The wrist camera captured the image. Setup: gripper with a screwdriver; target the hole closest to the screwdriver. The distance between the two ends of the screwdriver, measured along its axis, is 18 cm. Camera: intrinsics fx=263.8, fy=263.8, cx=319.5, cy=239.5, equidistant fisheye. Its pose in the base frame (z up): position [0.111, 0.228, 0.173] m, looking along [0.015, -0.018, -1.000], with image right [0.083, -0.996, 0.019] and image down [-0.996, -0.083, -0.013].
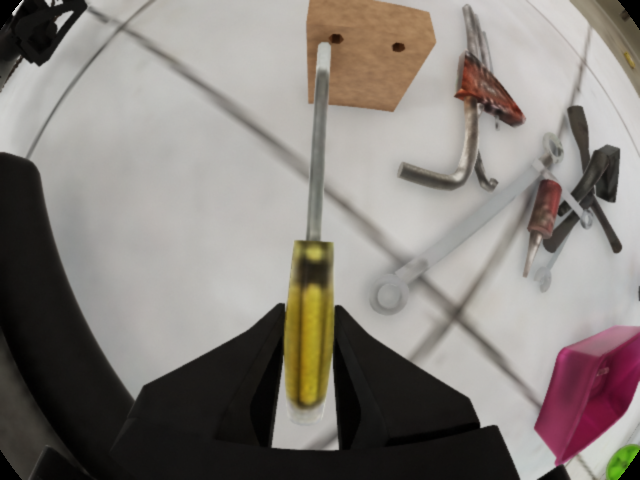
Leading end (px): (324, 45)
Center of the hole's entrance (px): (336, 38)
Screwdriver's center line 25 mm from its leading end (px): (322, 82)
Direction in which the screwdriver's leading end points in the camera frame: [0.06, -1.00, 0.03]
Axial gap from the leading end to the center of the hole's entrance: 2.0 mm
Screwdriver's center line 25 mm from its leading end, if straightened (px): (321, 83)
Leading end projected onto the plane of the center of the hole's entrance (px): (324, 42)

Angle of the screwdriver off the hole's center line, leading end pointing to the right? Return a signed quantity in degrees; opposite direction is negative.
0

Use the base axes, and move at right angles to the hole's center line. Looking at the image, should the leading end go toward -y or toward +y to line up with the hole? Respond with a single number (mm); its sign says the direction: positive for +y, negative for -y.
-5.4

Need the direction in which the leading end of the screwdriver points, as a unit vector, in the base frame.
[1.00, 0.03, -0.02]

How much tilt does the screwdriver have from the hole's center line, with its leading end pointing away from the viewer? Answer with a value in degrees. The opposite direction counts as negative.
+1

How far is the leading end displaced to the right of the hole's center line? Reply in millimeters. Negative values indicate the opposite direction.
-5.5

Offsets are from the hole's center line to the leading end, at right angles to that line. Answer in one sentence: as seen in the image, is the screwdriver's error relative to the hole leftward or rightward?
Its error is leftward.

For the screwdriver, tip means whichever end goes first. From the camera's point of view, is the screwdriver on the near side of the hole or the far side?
The far side.

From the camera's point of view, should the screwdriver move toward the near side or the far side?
Toward the near side.

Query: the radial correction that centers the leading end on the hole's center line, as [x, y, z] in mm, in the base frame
[0.1, -5.4, 3.7]

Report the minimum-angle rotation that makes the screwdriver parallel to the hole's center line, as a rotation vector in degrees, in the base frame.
[0, -1, 0]
